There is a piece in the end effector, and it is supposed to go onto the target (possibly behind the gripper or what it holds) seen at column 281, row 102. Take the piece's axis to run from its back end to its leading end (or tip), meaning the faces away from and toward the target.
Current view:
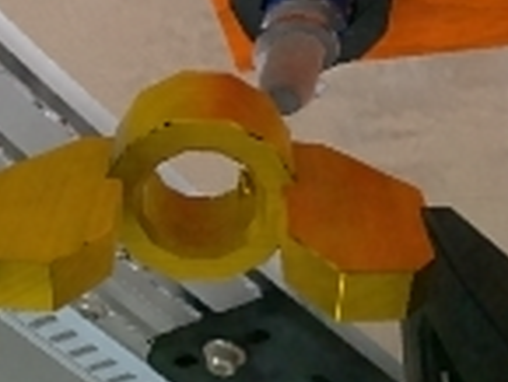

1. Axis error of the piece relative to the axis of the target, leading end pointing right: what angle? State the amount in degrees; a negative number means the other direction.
-9
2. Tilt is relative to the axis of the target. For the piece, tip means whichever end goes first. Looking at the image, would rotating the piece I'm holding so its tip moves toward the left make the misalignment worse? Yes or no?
Yes
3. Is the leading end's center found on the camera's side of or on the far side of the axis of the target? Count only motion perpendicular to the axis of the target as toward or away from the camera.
Far side
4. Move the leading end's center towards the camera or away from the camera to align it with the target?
Towards
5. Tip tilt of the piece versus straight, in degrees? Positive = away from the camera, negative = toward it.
+18°
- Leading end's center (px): [203, 148]
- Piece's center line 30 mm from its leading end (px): [196, 291]
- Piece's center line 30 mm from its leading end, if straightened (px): [130, 336]
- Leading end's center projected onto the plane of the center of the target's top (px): [222, 96]
